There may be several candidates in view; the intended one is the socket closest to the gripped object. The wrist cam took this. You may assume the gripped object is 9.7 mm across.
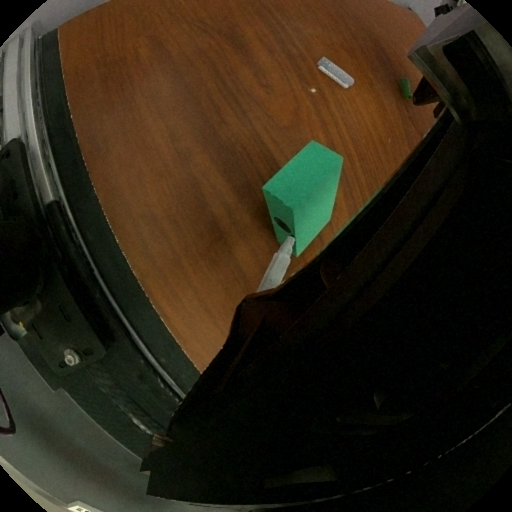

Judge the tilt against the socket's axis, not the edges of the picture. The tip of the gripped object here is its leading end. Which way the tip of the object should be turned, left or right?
It should be turned to the right.

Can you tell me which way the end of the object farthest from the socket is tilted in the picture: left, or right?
Right

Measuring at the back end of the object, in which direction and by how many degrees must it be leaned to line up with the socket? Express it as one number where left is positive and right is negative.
+16°

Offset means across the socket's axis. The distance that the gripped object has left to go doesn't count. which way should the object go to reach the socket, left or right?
left

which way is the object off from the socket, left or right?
right

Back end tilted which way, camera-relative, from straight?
Toward the camera.

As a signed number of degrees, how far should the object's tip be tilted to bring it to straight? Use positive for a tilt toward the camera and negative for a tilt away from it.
+12°

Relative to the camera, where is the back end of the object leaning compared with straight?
Toward the camera

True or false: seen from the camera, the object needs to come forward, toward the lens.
False

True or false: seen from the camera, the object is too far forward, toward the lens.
True
